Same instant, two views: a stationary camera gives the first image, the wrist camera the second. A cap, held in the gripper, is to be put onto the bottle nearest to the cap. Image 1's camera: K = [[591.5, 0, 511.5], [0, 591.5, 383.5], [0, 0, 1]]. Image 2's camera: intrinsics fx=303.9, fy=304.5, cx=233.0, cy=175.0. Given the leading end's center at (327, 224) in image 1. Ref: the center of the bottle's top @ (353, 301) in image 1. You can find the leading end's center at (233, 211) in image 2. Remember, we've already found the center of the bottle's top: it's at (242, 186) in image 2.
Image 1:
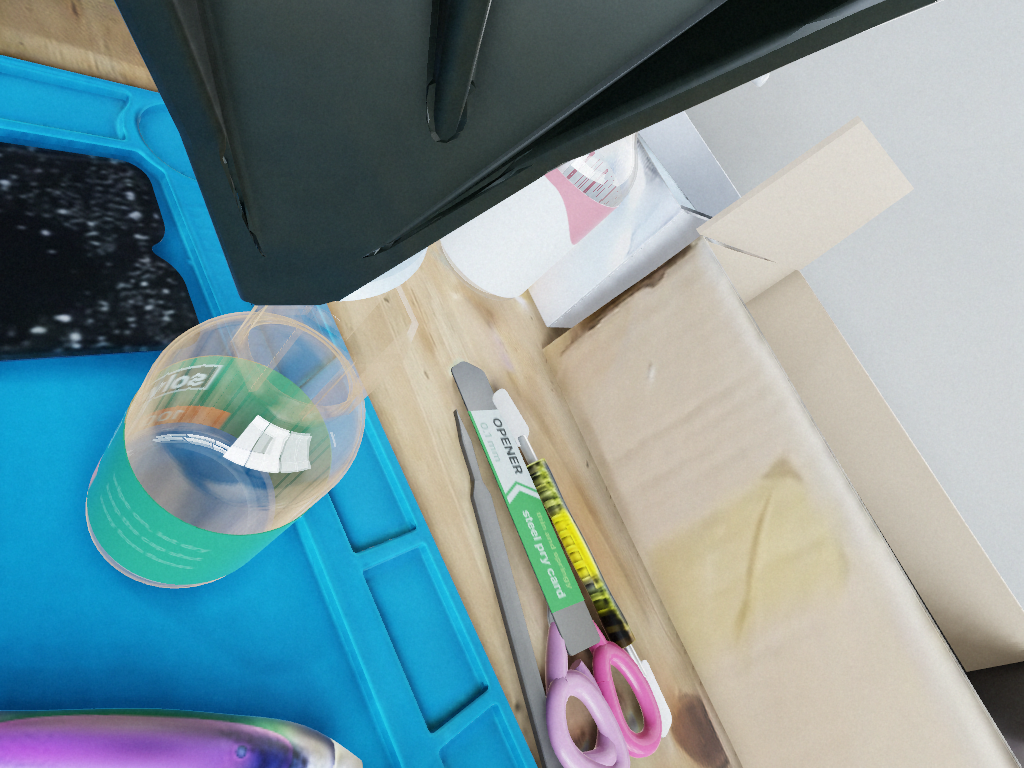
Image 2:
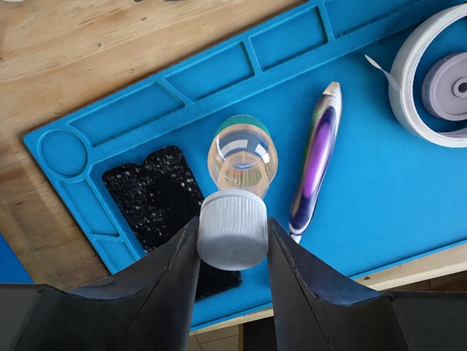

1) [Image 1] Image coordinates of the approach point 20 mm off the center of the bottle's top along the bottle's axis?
(415, 225)
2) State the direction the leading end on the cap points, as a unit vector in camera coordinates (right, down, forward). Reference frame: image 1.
[-0.27, 0.55, 0.79]
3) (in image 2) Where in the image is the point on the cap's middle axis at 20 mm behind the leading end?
(232, 246)
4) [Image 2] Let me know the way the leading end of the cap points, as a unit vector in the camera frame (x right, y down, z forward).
[0.02, -0.69, 0.72]
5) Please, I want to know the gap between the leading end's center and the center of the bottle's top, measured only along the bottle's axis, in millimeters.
9.8 mm
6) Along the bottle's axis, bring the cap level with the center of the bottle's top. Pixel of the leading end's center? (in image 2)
(233, 202)
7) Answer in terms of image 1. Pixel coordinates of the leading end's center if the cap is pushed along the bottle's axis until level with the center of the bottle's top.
(301, 262)
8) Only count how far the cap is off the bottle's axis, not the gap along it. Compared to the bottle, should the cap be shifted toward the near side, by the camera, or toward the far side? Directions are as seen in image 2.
Toward the near side, 9.4 mm.
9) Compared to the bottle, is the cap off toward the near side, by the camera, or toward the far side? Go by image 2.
Toward the far side, 9.4 mm.
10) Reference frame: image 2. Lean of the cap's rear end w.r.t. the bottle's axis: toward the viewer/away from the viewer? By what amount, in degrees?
away, 24°
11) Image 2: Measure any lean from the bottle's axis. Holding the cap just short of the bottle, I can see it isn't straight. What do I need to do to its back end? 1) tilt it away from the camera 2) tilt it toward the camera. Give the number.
2
